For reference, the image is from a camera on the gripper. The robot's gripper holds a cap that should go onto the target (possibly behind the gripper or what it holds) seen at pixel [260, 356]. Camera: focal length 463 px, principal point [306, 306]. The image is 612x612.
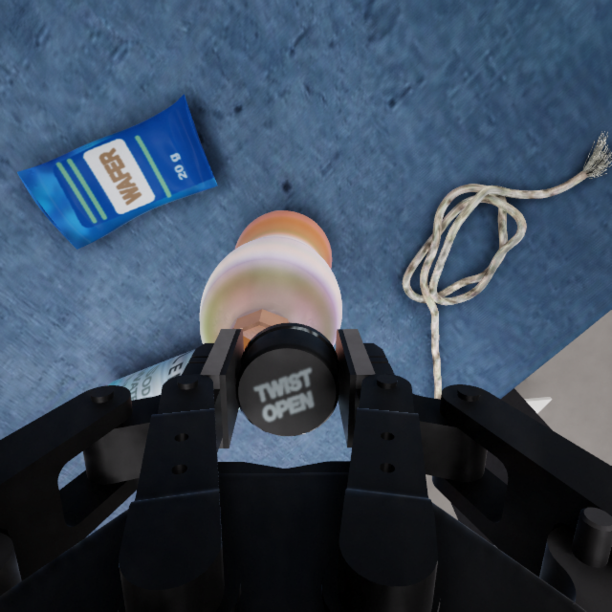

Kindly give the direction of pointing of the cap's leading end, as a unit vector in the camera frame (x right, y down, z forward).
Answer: [-0.02, -0.30, 0.95]
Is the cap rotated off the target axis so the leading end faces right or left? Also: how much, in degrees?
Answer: 0°
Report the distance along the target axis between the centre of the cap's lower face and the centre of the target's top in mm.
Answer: 16.2 mm
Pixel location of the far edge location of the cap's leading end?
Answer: [284, 412]
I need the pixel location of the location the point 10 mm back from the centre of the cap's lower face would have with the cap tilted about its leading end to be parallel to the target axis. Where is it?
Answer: [289, 383]
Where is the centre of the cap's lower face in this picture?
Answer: [289, 369]
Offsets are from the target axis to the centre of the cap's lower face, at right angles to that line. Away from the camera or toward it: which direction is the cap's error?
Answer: Toward the camera.
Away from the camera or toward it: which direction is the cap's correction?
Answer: Away from the camera.
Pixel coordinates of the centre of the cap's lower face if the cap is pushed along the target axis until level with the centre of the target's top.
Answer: [290, 349]
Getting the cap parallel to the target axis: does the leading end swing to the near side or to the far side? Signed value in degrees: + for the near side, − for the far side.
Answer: 1
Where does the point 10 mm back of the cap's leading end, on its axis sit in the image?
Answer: [289, 383]
